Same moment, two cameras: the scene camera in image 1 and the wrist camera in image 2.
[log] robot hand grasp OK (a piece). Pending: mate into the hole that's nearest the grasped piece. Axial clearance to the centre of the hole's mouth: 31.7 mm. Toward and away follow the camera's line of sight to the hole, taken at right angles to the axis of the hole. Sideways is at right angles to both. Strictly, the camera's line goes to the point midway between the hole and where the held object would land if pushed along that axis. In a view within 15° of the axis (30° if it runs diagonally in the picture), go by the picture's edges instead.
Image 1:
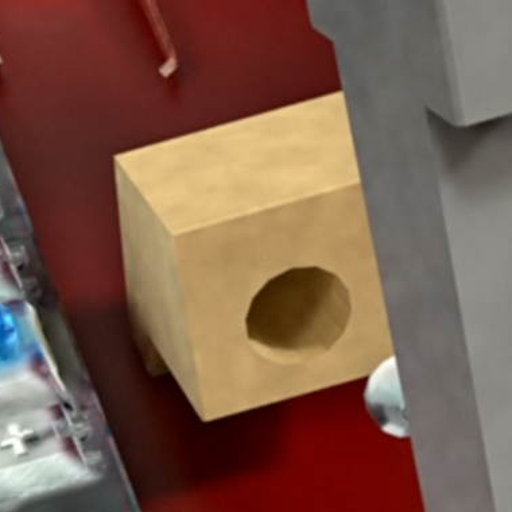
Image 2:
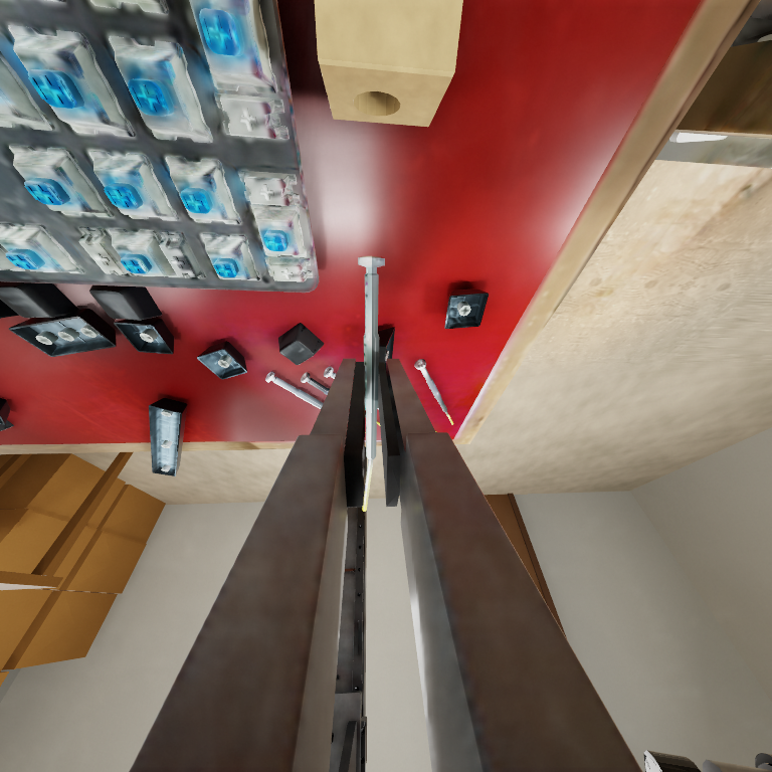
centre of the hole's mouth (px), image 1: [298, 315]
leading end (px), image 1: [403, 388]
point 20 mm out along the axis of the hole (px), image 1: [373, 408]
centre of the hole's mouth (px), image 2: [376, 104]
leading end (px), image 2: [371, 256]
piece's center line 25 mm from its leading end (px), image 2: [370, 348]
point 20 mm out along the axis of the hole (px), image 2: [375, 207]
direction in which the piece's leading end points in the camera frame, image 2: [0.04, -0.90, -0.42]
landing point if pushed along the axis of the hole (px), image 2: [373, 81]
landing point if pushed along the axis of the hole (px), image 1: [277, 241]
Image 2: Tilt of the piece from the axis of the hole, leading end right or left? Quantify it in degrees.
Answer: 0.3° right
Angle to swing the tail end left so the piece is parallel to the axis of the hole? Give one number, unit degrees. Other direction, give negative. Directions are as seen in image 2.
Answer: -0.3
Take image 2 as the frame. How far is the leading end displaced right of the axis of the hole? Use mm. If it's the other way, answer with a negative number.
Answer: -1
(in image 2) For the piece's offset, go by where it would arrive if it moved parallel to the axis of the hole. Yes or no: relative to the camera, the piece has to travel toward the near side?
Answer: No
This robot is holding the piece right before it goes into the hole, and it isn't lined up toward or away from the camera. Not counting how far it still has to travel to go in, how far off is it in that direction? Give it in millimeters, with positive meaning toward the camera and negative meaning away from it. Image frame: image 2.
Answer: +9 mm
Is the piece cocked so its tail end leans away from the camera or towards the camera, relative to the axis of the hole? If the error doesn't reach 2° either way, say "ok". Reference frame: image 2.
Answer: towards
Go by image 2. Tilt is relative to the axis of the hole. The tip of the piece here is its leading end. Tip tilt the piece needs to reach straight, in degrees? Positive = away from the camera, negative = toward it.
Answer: -2.6°
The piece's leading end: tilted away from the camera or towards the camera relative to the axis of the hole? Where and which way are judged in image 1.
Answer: away
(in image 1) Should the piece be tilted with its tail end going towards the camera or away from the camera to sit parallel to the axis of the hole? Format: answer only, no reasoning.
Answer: away
